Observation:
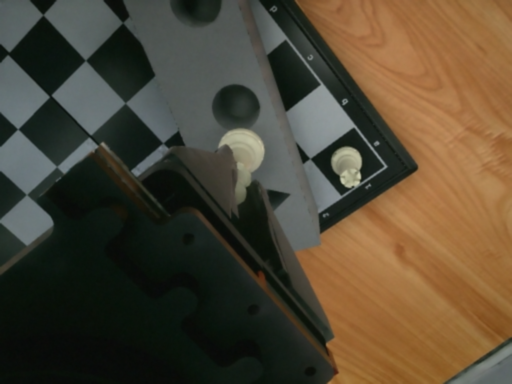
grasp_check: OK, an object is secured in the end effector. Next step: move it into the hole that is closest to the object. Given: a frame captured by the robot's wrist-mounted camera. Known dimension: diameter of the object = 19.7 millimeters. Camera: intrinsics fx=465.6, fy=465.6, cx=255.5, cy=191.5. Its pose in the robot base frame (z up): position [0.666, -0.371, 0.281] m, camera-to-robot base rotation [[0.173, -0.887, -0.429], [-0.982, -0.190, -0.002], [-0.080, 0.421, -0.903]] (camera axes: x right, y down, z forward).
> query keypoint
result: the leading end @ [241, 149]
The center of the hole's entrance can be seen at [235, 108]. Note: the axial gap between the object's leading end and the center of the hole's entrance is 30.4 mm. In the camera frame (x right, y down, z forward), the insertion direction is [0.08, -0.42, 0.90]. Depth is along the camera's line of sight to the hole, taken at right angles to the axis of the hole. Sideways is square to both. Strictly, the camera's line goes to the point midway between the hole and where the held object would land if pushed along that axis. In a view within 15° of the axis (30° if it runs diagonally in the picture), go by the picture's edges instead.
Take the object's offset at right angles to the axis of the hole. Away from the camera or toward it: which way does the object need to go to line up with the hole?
toward

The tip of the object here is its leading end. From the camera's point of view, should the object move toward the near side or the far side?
Toward the near side.

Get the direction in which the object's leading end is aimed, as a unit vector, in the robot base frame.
[0.09, 0.00, -1.00]

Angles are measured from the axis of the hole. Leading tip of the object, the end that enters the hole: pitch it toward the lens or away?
Away

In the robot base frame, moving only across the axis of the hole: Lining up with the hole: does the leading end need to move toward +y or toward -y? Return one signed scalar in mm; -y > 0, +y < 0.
-7.6

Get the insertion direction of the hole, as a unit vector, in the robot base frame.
[0.00, 0.00, -1.00]
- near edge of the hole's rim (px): [244, 86]
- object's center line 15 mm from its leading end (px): [237, 164]
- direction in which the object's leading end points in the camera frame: [0.10, -0.50, 0.86]
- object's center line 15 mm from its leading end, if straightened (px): [237, 161]
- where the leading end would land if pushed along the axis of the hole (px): [248, 128]
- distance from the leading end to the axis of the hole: 11.5 mm
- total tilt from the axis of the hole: 5°
